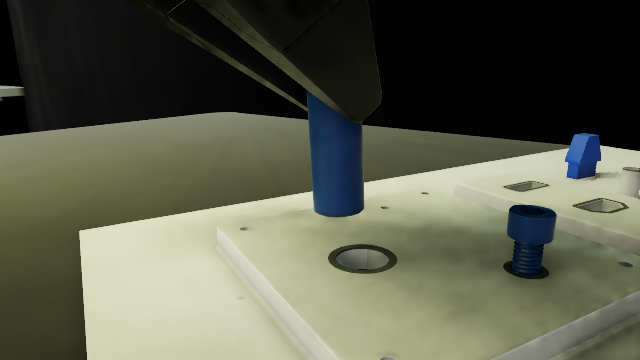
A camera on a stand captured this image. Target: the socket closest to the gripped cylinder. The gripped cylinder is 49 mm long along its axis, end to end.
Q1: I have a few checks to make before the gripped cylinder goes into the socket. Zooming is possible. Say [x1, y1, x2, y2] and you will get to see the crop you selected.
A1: [240, 50, 510, 320]
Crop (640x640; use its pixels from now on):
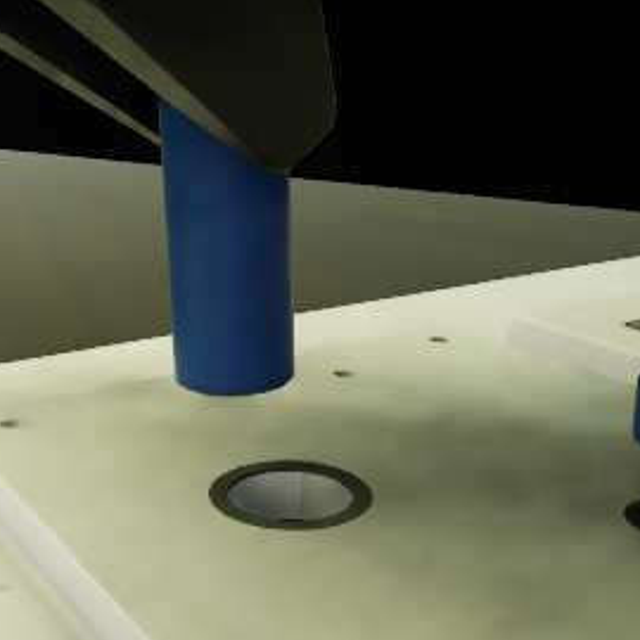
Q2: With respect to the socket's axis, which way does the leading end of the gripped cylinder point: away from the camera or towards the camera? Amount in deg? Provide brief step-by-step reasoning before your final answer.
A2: If it were straight, the gripped cylinder would be seen about 71° from end-on
It's seen about 71° from end-on
Its upper end leans 71 - 71 = 0°
Final answer: 0°
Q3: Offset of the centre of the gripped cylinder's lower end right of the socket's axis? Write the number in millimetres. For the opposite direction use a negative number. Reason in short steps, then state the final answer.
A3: Leading end at x=234, y=377, socket at x=289, y=492
Gap along the axis ≈ 16.2 mm
Pushed straight in, it lands at x=235, y=488
Its miss has a component of 54.5 px left
Scale that way ≈ 7.31 px/mm
Offset = 54.5 / 7.31 = 7.5 mm
Final answer: -7.5
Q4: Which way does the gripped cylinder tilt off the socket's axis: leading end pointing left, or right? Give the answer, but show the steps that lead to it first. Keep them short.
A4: Leading end at x=234, y=377
30 mm back along its center line: x=225, y=152
If it were straight, that would be at x=233, y=152
The difference has a component of 8.4 px left
At about 7.9 px/mm, that's 8.4 / 7.9 = 1.1 mm
Its upper end leans asin(1.1 / 30) = 2° that way, so its leading end points right
Final answer: Right
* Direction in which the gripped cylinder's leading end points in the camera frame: [0.05, 0.96, 0.27]
